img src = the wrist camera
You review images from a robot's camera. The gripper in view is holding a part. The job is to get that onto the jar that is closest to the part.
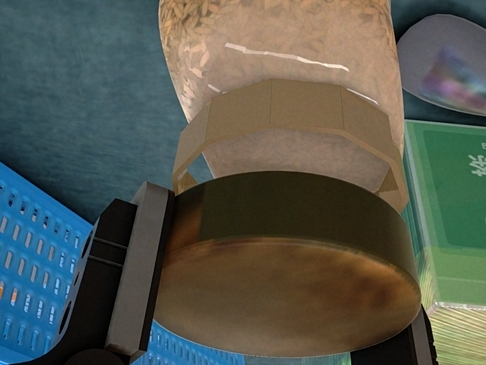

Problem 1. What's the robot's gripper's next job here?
Shift the part 2.0 mm right and 9.3 mm toward the camera. Then slide it straight on.

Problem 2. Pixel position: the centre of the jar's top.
[286, 206]

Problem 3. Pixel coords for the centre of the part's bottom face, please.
[277, 248]

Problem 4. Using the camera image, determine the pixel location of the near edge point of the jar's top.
[289, 123]

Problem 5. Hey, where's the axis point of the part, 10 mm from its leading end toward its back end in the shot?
[277, 284]

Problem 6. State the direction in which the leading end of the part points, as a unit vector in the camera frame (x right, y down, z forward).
[0.06, -0.79, 0.62]

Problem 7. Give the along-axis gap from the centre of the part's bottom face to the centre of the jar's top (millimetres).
7.0

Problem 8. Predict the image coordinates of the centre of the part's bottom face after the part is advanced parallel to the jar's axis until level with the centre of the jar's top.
[278, 226]

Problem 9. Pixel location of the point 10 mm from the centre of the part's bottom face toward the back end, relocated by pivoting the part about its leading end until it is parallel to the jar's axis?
[276, 284]

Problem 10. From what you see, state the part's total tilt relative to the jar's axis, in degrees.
1

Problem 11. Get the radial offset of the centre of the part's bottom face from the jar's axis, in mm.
9.6
